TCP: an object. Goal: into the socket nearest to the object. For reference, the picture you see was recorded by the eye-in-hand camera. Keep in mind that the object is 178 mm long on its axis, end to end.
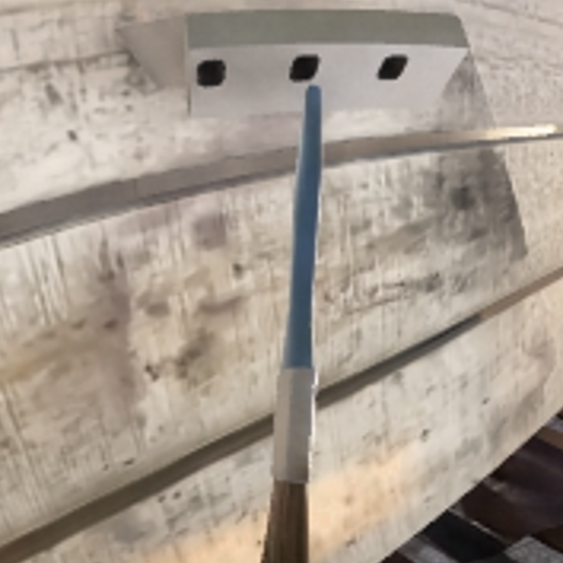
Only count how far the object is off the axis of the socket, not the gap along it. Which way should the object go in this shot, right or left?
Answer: It should go left.
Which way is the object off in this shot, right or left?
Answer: It's off to the right.
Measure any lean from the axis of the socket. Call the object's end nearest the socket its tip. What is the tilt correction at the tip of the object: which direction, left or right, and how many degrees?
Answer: Left, 12°
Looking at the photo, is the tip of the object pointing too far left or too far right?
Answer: It's pointing too far right.
